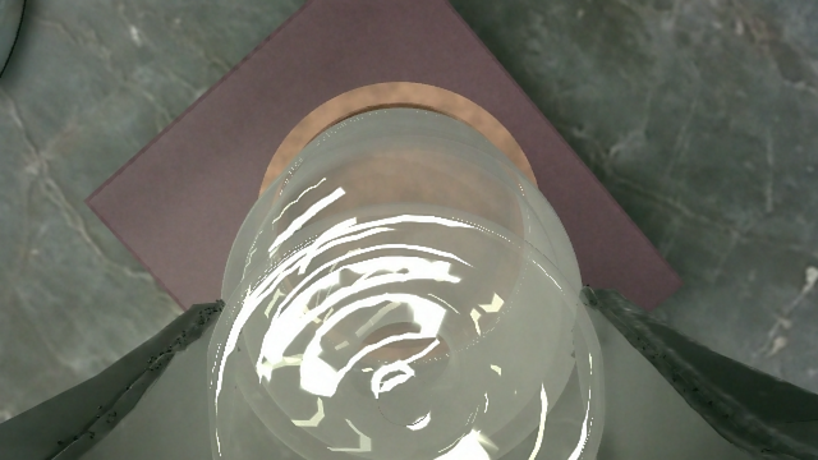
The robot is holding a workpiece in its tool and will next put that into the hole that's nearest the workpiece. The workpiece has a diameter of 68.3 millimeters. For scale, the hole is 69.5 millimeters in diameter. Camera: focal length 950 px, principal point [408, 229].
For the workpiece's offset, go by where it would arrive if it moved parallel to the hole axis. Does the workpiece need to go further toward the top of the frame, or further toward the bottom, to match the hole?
Further toward the top
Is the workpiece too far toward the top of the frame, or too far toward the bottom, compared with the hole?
Too far toward the bottom
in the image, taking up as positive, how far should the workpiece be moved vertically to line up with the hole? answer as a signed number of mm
+0.8 mm
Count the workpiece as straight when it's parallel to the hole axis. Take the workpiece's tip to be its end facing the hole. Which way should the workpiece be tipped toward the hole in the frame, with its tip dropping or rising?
dropping
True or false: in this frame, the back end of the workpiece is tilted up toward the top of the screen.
False
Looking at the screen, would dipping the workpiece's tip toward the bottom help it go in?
Yes
